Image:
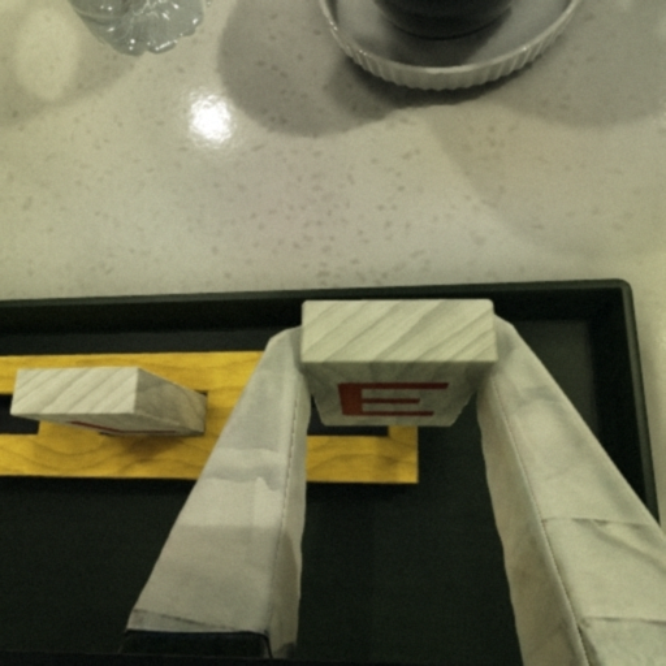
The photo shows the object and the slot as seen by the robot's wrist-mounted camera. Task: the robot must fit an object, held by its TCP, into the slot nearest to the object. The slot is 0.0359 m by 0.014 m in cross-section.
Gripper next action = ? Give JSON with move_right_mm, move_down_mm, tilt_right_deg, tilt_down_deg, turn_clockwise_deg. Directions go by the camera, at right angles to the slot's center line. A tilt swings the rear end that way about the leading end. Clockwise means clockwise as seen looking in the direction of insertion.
{"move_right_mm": -19.0, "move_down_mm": -0.7, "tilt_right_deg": -7, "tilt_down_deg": 5, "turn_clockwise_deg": 1}
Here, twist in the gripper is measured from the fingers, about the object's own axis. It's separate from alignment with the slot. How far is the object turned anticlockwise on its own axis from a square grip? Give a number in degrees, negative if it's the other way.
0
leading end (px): [386, 403]
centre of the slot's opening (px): [329, 413]
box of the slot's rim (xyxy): [270, 389, 389, 437]
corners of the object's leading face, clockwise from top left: [323, 382], [450, 382], [452, 426], [322, 426]
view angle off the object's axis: 13°
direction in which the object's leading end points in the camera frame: [0.05, 0.35, 0.94]
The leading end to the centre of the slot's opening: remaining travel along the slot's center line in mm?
Can't tell exactly from nearly end-on: roughly 8 to 27 mm. A side view would help.
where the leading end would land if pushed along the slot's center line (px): [392, 414]
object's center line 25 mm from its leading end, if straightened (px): [378, 387]
